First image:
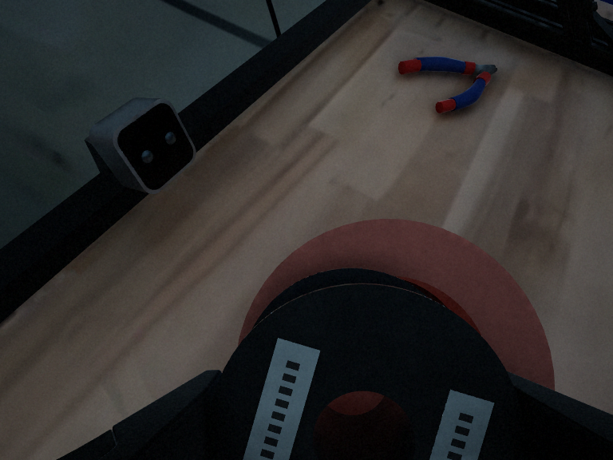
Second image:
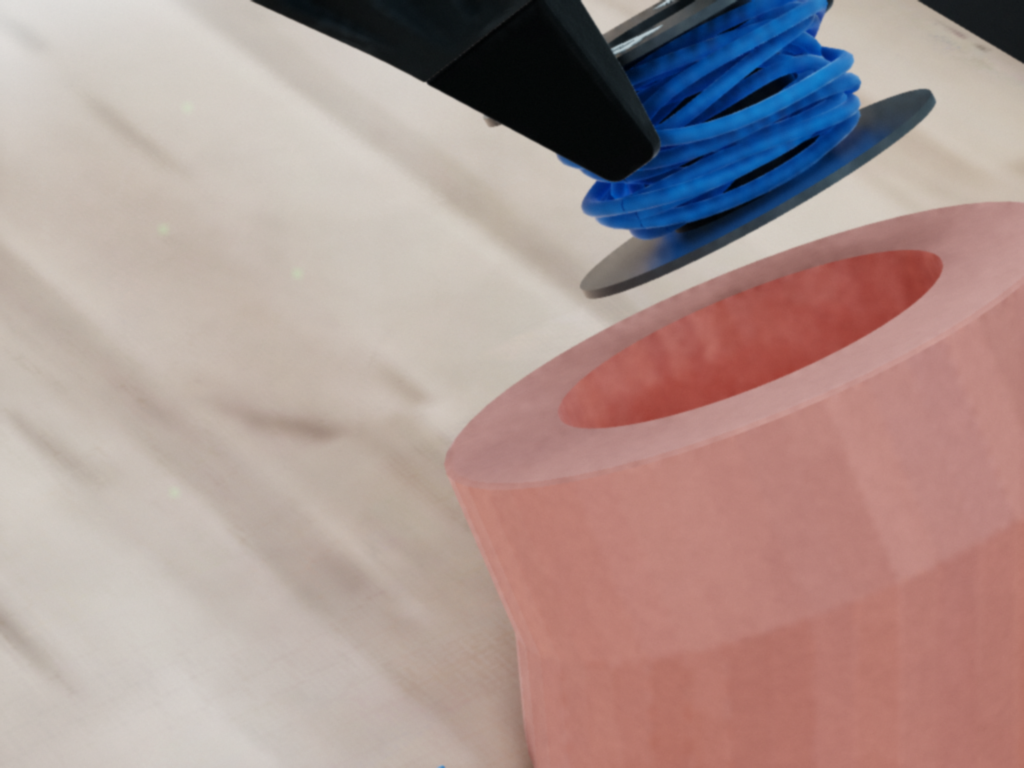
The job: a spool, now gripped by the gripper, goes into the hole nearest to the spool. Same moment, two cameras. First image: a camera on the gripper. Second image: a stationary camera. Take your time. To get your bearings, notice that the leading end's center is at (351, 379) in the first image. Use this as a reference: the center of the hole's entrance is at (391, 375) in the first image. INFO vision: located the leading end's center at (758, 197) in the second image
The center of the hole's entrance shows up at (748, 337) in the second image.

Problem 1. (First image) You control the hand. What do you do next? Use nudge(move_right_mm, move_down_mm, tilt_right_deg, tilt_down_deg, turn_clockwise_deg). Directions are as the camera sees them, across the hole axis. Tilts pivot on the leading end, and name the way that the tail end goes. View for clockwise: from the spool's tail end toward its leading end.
nudge(15.7, 3.2, -1, -8, 0)
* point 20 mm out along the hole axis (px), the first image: (401, 390)
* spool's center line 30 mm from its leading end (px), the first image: (360, 427)
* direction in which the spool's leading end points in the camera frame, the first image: [0.04, -0.01, 1.00]
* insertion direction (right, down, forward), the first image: [0.05, 0.13, 0.99]
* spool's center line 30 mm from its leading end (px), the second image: (676, 49)
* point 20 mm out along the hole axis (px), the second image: (706, 233)
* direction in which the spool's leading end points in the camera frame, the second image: [0.49, 0.86, 0.14]
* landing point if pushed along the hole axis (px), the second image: (800, 300)
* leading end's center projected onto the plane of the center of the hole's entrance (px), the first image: (348, 365)
